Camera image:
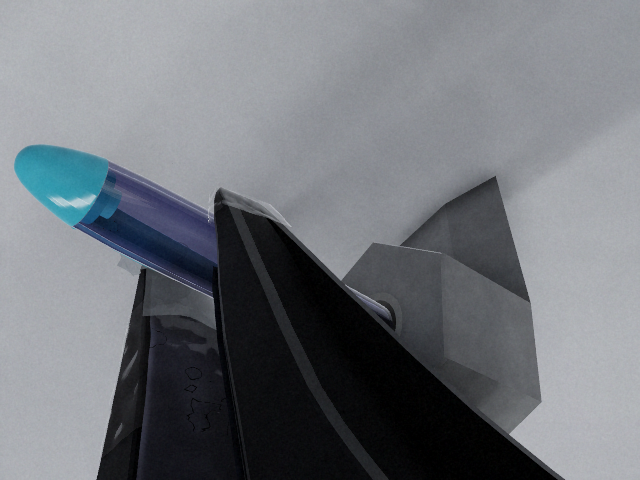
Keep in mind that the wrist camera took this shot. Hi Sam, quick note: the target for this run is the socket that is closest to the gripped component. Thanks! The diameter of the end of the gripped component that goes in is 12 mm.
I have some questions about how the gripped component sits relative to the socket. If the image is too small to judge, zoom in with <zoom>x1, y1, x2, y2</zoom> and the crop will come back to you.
<zoom>300, 260, 440, 400</zoom>
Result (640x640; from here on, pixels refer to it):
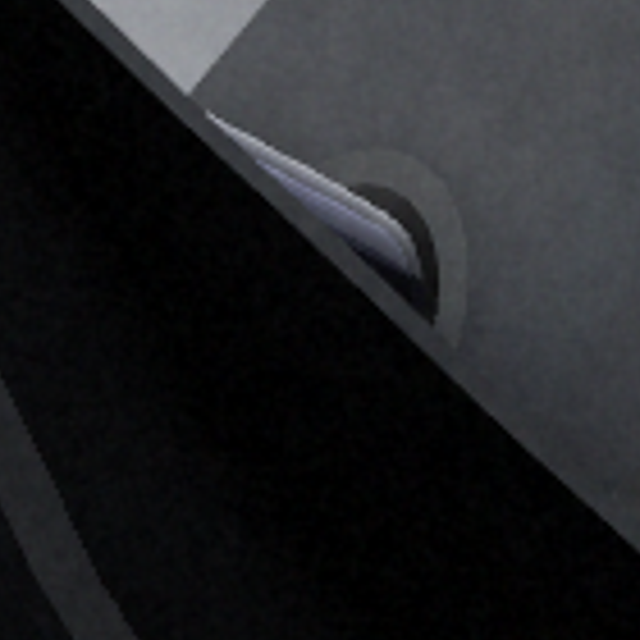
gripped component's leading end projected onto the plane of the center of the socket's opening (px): [373, 371]
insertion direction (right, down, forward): [0.75, 0.39, 0.53]
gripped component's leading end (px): [313, 344]
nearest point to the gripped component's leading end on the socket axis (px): [266, 304]
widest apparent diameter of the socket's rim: 313 px
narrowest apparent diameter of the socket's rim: 197 px
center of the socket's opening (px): [325, 331]

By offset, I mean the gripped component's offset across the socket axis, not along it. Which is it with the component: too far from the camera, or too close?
Too close to the camera, 3.8 mm.

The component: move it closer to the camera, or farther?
Farther
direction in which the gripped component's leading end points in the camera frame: [0.73, 0.43, 0.54]
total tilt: 2.3 deg
